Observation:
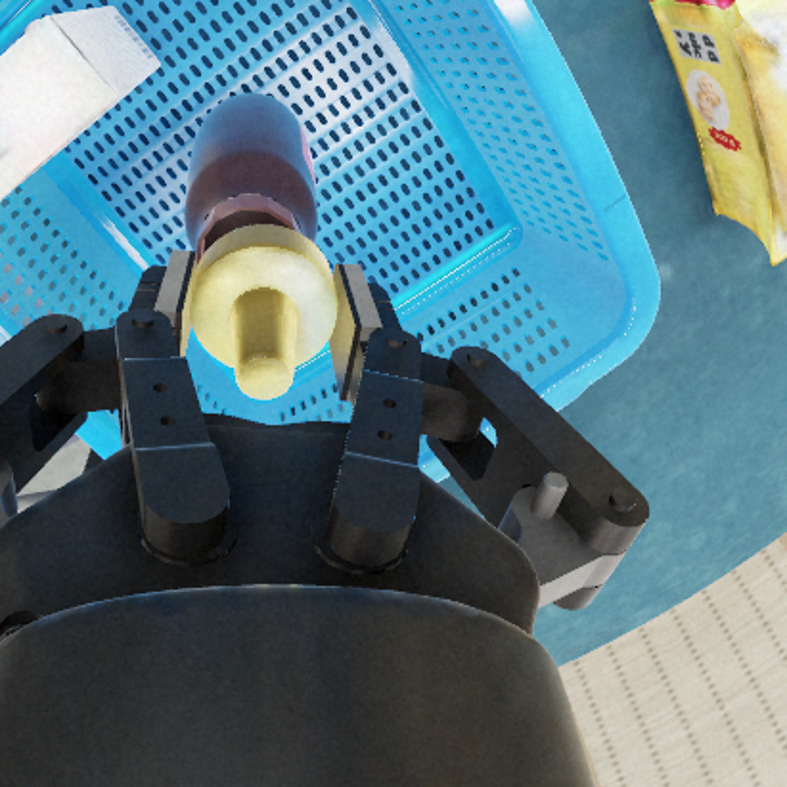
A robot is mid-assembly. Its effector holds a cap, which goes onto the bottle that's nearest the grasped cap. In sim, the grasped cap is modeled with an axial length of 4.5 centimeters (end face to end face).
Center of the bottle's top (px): (249, 256)
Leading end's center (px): (263, 288)
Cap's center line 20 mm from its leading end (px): (263, 324)
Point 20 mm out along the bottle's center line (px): (249, 285)
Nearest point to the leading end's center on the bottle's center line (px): (249, 284)
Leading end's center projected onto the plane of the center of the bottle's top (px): (262, 260)

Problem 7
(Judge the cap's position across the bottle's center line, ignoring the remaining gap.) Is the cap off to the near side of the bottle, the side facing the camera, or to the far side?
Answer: far

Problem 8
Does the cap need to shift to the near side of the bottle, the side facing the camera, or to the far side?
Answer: near

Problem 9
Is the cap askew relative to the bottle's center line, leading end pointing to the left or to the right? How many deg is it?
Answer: 0°

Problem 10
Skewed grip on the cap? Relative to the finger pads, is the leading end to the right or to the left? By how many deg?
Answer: 0°
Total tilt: 0°
